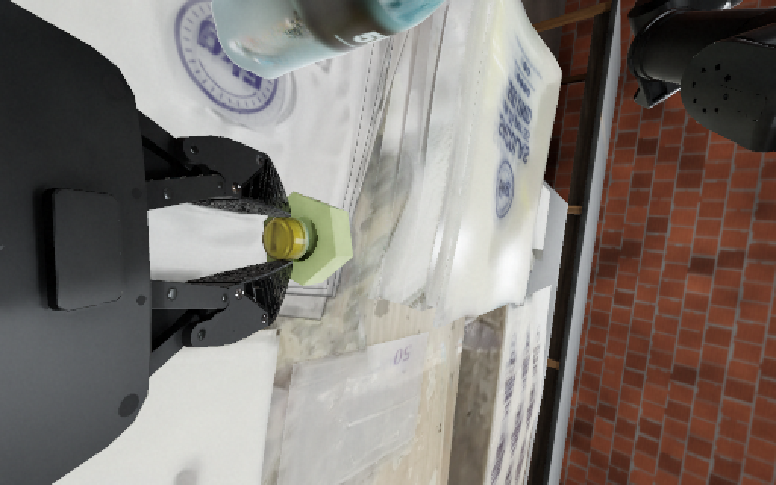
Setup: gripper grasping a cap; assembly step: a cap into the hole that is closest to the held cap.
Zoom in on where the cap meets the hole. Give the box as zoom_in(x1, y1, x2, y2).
zoom_in(210, 170, 370, 330)
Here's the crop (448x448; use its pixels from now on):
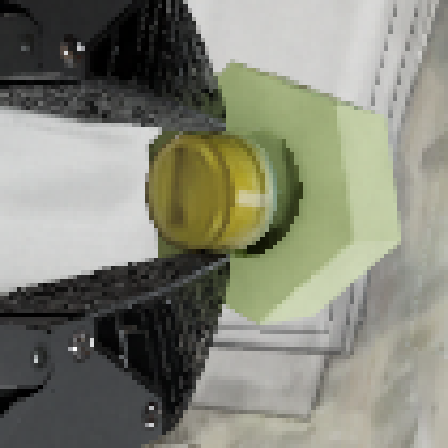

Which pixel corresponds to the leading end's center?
[230, 191]

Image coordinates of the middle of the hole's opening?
[244, 191]

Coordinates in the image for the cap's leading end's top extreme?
[232, 132]

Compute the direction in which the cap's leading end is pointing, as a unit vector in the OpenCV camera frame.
[0.42, -0.03, 0.91]

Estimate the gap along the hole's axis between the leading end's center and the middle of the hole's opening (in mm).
2.9

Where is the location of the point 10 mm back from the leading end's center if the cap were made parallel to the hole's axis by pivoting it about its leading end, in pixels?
[202, 189]

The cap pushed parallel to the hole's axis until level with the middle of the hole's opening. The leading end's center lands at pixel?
[238, 192]

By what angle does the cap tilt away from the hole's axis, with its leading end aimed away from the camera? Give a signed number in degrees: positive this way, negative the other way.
-4

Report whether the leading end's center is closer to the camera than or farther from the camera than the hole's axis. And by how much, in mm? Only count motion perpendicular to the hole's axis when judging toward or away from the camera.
1.6 mm farther
